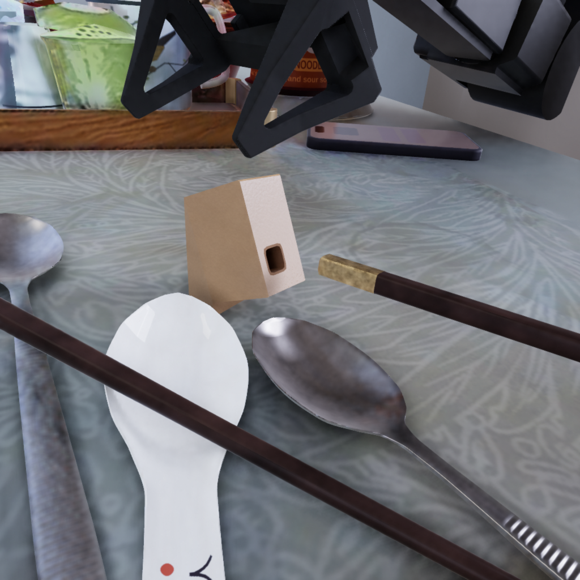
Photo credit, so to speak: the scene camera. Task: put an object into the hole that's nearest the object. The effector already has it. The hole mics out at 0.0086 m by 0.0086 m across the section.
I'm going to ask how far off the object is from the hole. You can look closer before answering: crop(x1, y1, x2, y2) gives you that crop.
crop(210, 170, 400, 360)
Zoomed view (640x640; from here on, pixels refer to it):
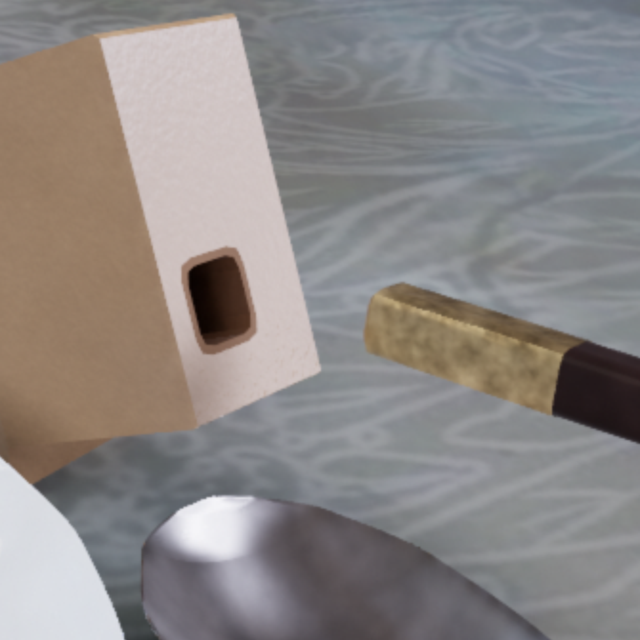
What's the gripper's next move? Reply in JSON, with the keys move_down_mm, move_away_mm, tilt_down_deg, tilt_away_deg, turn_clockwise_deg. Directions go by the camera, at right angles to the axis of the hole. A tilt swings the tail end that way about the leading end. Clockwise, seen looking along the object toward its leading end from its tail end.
{"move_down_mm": -4.0, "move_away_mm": -7.6, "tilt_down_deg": -23, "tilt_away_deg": -4, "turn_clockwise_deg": -3}
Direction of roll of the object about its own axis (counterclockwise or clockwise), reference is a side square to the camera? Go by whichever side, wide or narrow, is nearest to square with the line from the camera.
counterclockwise
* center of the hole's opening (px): (220, 300)
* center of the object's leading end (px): (378, 315)
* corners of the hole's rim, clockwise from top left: (184, 269), (235, 252), (254, 329), (204, 349)
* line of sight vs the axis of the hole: 49 degrees
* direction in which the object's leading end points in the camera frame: [-0.80, -0.30, 0.51]
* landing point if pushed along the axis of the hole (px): (270, 330)
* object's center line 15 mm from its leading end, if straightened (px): (504, 297)
